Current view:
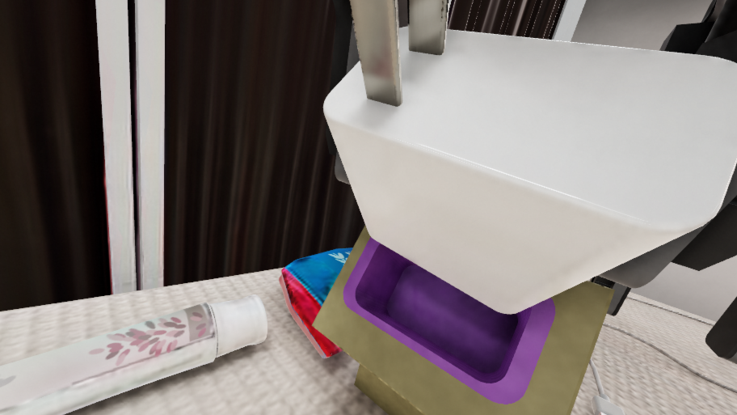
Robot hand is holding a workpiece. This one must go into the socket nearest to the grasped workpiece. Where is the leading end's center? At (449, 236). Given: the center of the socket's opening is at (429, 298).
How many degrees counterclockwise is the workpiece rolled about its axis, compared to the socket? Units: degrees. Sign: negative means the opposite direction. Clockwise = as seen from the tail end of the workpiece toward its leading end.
-5
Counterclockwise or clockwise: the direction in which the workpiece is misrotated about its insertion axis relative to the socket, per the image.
clockwise
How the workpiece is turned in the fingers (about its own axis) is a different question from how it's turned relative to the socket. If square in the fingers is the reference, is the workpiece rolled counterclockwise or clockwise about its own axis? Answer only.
clockwise
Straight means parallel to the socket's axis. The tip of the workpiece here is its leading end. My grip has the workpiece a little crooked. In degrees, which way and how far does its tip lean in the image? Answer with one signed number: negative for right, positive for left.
12°
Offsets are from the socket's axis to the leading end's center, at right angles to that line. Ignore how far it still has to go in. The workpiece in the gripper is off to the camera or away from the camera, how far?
Away from the camera, 12 mm.
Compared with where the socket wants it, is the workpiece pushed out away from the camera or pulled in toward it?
Pushed out
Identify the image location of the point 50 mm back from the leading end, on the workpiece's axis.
(490, 86)
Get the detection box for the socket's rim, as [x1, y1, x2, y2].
[349, 234, 538, 393]
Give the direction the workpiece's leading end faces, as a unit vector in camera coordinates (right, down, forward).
[0.26, 0.45, 0.86]
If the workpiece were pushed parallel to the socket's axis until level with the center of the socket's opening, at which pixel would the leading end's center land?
(453, 247)
